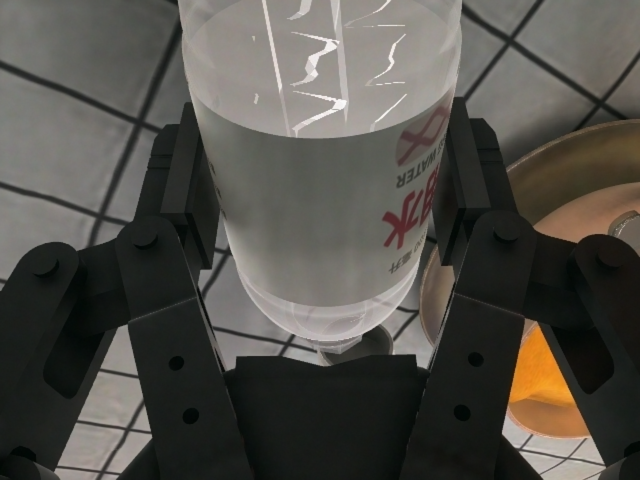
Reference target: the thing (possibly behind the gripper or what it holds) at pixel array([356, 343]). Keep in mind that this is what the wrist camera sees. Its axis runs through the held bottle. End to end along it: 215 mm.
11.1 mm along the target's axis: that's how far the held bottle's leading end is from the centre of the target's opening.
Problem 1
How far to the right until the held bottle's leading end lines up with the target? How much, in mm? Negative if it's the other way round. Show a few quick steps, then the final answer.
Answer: Leading end at [332, 324], target at [356, 343]
Gap along the axis ≈ 11.1 mm
Pushed straight in, it lands at [332, 344]
Its miss has a component of 23.3 px to the left
Scale that way ≈ 2.62 px/mm
Offset = 23.3 / 2.62 = 8.9 mm
So: 8.9

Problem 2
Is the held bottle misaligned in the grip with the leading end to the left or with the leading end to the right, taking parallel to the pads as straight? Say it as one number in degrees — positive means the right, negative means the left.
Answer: 0

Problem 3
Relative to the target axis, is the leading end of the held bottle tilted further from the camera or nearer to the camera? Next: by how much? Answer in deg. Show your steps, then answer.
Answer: If it were straight, the held bottle would be seen about 43° from end-on
It's seen about 30° from end-on
Its rear end leans 43 - 30 = 13° nearer to the camera, so its leading end points further from the camera
So: 13 deg further

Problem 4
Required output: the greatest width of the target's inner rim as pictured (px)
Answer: 68

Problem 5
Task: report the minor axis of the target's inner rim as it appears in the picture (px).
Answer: 52

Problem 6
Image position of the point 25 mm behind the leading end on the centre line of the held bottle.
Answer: [331, 286]

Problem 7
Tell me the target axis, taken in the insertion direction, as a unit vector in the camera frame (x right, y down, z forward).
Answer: [0.02, 0.78, 0.62]

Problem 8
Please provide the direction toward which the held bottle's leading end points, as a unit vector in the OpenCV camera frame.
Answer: [0.03, 0.63, 0.78]

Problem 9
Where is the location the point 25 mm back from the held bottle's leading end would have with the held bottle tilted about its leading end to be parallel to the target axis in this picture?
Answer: [332, 274]

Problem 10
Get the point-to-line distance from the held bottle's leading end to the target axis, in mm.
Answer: 8.9
